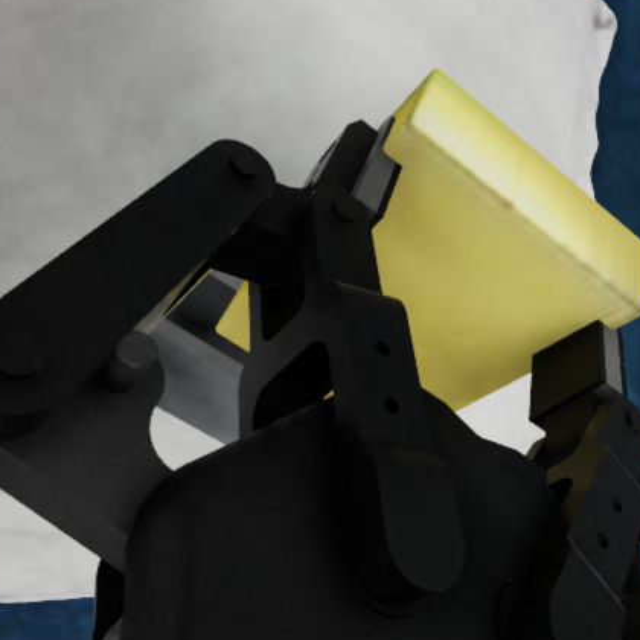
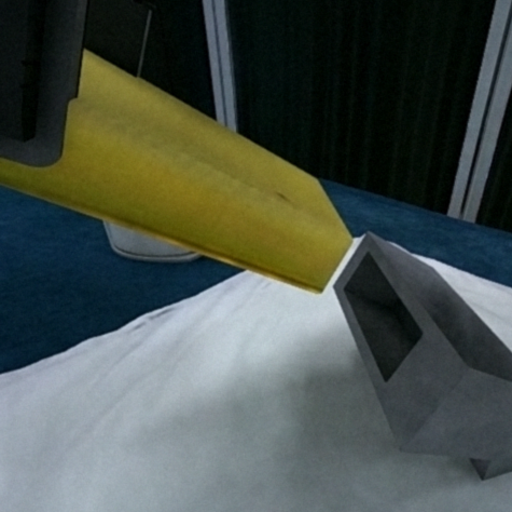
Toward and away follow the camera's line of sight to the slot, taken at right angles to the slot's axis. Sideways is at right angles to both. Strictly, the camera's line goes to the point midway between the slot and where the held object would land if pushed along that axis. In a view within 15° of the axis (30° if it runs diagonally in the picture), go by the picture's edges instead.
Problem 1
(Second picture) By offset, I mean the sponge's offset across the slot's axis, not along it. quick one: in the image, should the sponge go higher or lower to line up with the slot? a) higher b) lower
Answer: b

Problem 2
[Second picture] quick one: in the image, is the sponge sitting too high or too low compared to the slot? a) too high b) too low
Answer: a

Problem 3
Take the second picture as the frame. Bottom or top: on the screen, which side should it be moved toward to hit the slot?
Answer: bottom

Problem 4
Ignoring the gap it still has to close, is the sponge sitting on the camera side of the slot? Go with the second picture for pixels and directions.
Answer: No

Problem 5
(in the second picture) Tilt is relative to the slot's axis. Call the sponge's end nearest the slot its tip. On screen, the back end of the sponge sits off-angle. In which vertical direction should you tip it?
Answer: Up
